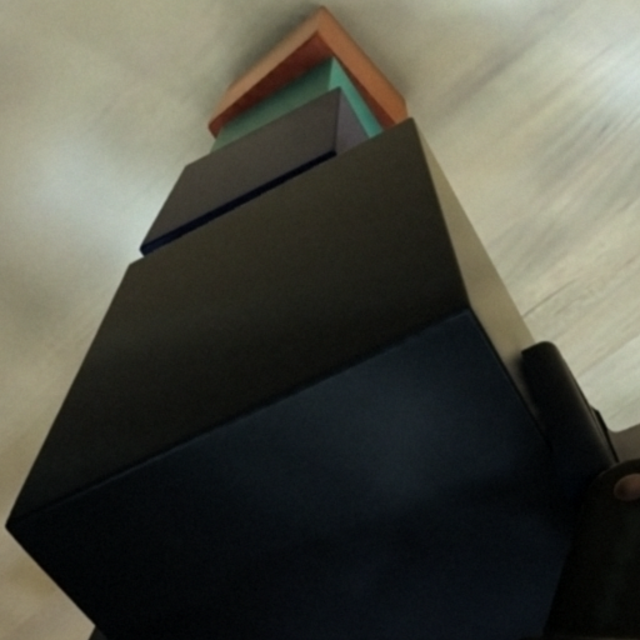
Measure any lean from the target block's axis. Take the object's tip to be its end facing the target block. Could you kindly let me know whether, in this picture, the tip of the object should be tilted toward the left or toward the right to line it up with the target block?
The tip should be tilted toward the right.

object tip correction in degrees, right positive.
2

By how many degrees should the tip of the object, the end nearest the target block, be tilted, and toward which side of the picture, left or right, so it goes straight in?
2° to the right

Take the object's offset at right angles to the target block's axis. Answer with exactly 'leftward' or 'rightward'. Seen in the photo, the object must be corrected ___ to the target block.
leftward
